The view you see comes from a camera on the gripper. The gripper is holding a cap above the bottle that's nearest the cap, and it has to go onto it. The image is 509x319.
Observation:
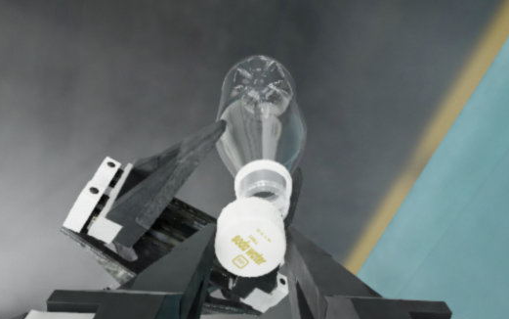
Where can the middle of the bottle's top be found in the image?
(264, 209)
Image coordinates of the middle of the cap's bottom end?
(250, 226)
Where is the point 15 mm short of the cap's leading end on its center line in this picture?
(250, 244)
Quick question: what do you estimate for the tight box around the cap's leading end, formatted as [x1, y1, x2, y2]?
[217, 196, 283, 253]
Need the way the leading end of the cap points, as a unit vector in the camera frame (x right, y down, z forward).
[-0.07, -0.38, 0.92]
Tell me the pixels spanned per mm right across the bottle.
2.0
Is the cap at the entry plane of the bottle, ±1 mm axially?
no
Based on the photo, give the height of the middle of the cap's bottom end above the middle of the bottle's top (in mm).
16.8 mm
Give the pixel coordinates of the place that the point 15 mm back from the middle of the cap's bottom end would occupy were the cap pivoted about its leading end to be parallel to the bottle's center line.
(250, 249)
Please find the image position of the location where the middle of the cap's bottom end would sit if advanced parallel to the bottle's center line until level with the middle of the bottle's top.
(250, 204)
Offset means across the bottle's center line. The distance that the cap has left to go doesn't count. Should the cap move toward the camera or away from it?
away
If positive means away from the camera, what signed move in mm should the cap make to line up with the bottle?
+3.4 mm
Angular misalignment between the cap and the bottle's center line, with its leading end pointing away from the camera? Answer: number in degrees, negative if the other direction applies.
9.3
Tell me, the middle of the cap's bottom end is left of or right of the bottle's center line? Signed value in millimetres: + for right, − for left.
-6.8
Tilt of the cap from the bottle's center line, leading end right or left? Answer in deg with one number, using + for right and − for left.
-0.6
